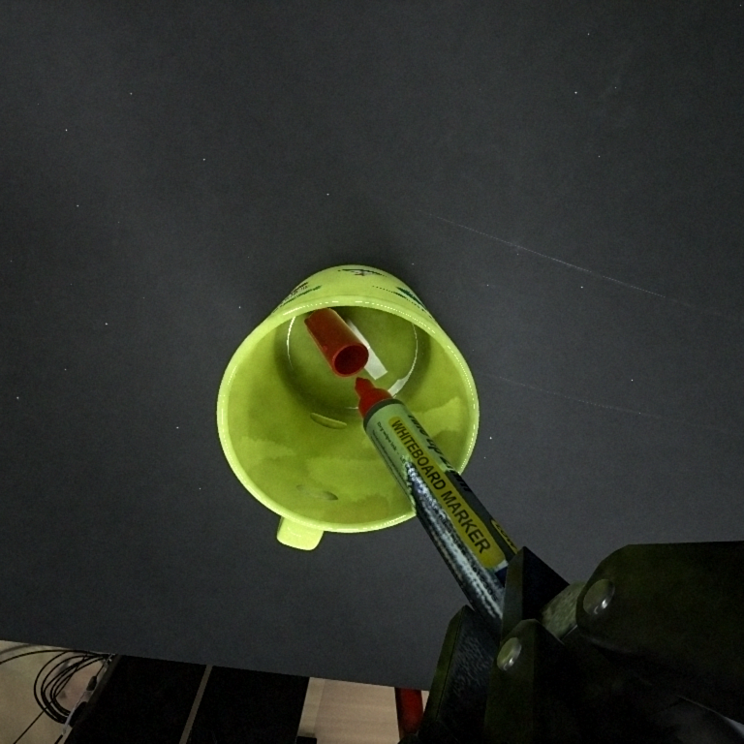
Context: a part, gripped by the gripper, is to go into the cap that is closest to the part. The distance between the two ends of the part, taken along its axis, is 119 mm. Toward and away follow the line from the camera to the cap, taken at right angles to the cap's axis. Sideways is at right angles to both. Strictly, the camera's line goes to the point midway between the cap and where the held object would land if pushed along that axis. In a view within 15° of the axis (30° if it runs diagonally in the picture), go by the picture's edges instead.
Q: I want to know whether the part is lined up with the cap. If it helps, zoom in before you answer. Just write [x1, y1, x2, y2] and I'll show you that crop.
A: [280, 310, 410, 440]
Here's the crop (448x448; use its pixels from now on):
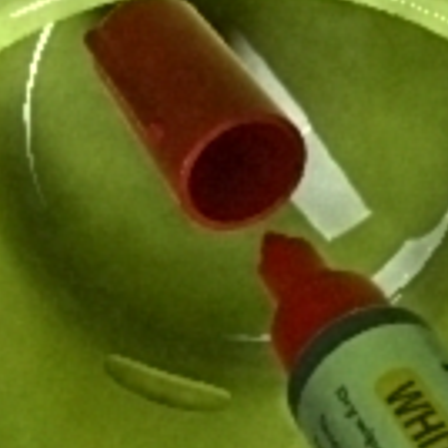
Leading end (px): (267, 235)
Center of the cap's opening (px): (243, 173)
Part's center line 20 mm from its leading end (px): (334, 332)
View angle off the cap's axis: 43°
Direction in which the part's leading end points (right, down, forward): [-0.40, -0.53, 0.75]
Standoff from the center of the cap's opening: 11 mm
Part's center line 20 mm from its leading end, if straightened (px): (342, 337)
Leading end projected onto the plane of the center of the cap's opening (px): (231, 186)

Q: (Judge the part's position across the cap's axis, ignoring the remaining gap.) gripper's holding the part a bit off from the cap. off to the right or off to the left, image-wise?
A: to the left

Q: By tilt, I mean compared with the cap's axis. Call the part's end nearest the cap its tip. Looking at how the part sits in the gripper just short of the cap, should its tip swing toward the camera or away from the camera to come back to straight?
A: Its tip should swing 4° toward the camera.

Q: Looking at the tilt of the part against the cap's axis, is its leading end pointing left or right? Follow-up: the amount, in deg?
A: 1° right
